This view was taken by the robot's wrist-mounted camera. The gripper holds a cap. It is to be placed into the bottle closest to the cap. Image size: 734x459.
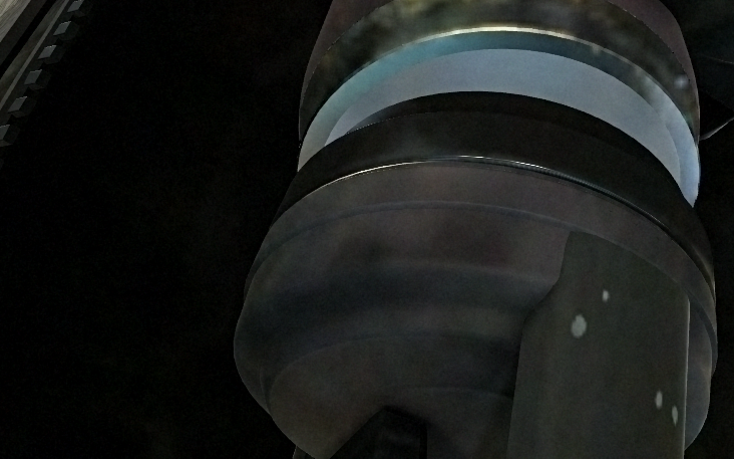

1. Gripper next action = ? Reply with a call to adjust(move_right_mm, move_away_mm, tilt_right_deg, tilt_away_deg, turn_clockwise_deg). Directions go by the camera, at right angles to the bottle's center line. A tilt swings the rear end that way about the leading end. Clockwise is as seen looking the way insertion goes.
adjust(-0.4, -0.8, 8, -6, 0)
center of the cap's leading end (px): (505, 225)
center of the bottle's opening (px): (503, 195)
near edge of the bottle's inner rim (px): (506, 46)
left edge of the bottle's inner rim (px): (317, 196)
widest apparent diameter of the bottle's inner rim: 363 px
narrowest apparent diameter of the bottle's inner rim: 258 px
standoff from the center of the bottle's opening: 7.0 mm
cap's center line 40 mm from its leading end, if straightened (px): (502, 434)
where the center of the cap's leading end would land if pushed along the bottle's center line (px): (505, 198)
